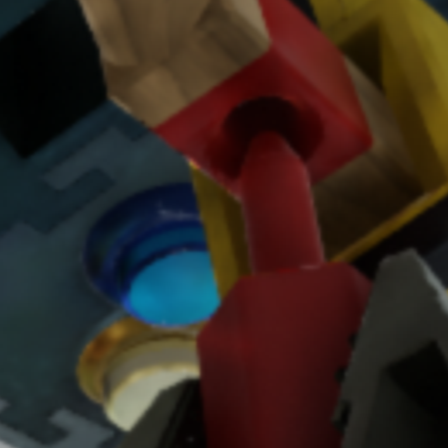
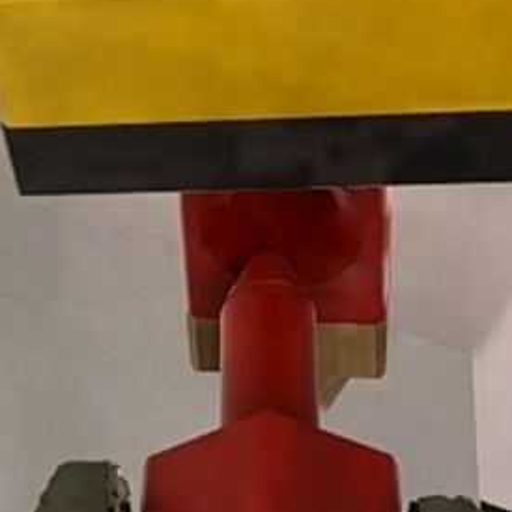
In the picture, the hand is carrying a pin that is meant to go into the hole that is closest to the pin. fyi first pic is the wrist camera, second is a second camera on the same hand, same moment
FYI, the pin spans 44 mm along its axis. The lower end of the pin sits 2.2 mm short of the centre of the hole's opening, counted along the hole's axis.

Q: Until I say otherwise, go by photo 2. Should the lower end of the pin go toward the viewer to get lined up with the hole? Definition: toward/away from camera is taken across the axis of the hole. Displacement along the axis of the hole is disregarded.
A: yes
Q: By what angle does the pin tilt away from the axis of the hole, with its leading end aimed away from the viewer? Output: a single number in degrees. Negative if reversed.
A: 0
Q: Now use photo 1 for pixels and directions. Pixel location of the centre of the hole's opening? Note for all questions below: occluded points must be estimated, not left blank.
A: (265, 138)
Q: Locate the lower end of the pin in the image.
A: (266, 140)
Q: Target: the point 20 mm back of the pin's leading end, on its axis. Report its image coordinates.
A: (293, 300)
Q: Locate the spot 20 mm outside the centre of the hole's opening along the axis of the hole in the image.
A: (308, 288)
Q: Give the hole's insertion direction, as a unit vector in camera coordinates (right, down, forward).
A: [-0.22, -0.62, 0.75]
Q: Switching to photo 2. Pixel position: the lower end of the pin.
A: (267, 266)
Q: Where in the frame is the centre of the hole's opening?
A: (281, 228)
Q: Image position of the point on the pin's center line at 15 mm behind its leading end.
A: (269, 415)
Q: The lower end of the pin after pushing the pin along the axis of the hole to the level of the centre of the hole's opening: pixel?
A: (269, 246)
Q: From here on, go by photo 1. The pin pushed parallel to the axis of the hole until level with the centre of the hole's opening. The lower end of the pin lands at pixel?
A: (262, 125)
